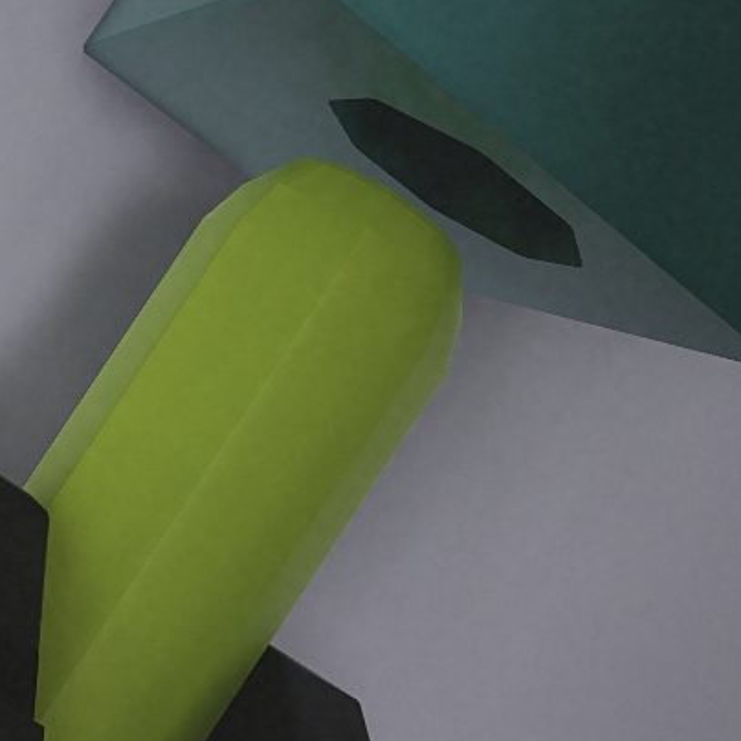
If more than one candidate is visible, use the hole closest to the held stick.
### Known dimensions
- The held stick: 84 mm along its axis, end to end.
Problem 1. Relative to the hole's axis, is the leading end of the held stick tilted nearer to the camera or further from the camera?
further
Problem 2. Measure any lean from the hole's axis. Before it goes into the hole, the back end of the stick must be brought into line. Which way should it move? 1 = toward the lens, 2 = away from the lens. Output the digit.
2
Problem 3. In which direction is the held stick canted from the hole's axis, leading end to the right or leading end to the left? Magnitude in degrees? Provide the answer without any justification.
1 degree left
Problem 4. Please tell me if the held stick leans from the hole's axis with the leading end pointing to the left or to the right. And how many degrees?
1 degree left
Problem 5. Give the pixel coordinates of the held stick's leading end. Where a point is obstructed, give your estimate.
(377, 213)
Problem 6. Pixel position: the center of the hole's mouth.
(453, 183)
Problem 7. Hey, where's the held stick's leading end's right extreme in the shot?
(472, 272)
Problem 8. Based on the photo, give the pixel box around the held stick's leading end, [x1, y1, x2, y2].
[284, 148, 474, 275]
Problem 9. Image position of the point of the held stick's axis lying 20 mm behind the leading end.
(219, 451)
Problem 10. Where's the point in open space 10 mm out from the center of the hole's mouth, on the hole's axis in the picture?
(370, 302)
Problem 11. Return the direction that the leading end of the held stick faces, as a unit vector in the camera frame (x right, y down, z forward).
[0.55, -0.83, 0.03]
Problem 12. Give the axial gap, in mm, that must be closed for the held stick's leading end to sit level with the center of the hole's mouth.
5 mm
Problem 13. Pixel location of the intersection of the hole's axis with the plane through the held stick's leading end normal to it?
(415, 238)
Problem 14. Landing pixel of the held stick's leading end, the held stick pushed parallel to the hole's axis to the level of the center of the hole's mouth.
(416, 157)
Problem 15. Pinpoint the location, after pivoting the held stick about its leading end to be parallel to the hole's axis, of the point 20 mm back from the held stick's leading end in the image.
(214, 448)
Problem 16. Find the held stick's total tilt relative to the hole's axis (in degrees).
5
